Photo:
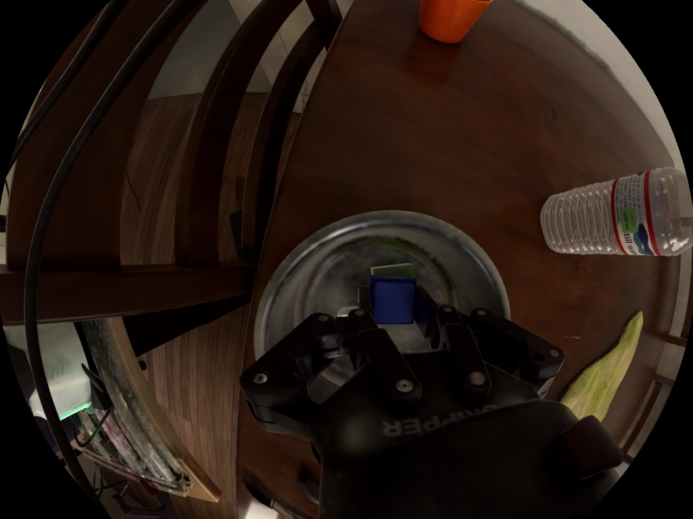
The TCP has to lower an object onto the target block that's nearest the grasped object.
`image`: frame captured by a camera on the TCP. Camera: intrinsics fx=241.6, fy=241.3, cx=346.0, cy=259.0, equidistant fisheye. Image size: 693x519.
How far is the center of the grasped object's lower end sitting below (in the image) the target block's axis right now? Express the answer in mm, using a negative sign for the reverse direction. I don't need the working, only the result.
6.3
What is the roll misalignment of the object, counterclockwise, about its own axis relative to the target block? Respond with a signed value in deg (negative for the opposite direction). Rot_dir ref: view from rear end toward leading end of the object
-8
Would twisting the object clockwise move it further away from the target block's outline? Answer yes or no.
Yes
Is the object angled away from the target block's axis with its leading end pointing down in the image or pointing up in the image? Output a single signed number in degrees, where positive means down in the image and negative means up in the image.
0
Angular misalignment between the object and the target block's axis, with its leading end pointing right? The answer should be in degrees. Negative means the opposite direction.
-2
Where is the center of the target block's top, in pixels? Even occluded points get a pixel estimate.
x=395, y=287
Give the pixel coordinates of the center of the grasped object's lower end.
x=387, y=296
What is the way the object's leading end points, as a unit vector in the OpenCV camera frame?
[-0.02, -0.04, 1.00]
